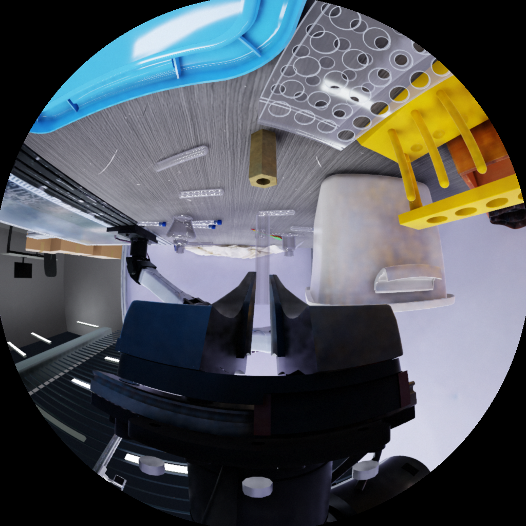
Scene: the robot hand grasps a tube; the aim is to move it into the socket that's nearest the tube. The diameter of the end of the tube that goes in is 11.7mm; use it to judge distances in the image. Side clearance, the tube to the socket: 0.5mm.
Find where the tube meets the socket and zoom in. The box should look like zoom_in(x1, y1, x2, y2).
zoom_in(230, 160, 330, 260)
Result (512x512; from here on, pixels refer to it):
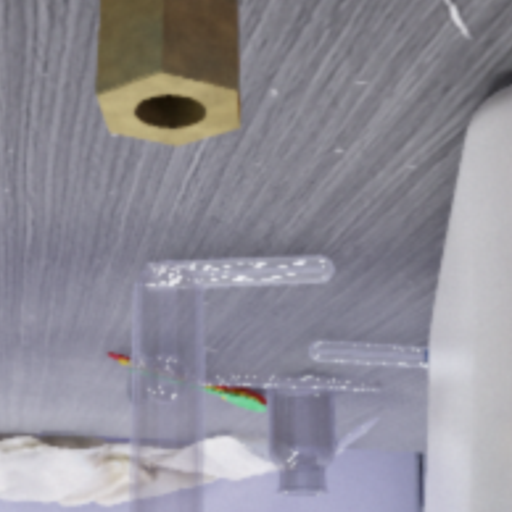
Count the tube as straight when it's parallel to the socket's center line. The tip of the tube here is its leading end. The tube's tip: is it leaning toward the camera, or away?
away
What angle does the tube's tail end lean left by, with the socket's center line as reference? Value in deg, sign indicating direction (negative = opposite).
0
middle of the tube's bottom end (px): (169, 262)
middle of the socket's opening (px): (170, 112)
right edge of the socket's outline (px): (206, 112)
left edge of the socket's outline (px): (134, 111)
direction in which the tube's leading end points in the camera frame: [0.01, -0.99, 0.11]
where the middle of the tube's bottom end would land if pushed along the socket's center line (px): (171, 113)
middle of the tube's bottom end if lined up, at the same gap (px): (168, 261)
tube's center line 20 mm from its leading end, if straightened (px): (167, 377)
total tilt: 3 degrees
